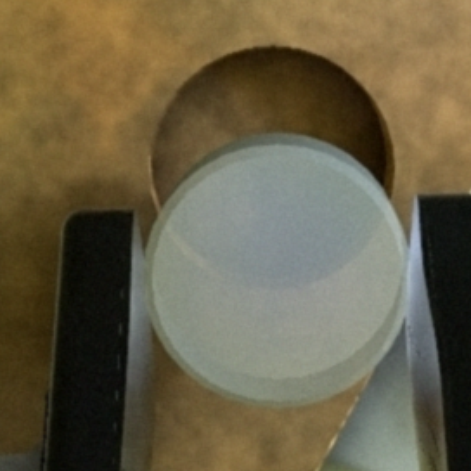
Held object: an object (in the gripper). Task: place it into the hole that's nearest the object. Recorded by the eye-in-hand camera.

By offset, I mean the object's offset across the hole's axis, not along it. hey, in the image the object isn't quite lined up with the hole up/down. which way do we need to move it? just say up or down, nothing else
up

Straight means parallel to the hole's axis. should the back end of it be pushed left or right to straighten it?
right
